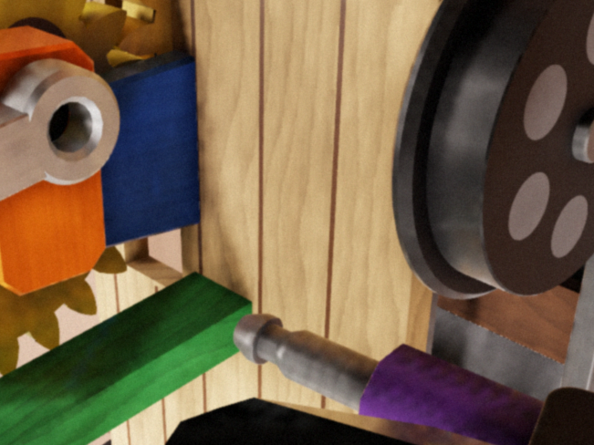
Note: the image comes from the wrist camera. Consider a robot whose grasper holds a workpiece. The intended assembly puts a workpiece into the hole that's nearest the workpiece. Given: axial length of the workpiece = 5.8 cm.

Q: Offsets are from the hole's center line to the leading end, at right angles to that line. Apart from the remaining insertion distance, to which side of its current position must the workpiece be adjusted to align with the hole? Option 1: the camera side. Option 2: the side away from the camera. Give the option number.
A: 1
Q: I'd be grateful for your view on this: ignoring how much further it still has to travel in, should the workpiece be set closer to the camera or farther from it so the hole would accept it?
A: closer
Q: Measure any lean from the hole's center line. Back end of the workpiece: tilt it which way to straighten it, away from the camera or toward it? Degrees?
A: Toward the camera, 7°
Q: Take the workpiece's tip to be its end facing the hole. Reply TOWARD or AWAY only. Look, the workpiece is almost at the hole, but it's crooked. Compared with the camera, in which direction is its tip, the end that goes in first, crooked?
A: TOWARD
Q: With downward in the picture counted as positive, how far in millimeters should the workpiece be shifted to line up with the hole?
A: -13 mm
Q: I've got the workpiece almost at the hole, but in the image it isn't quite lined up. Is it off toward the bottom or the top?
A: bottom
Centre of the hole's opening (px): (74, 129)
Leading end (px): (243, 330)
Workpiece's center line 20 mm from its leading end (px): (386, 394)
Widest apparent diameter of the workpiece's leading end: 44 px
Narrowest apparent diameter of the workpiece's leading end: 23 px
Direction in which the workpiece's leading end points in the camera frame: [-0.80, -0.36, 0.47]
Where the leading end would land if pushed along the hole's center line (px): (89, 247)
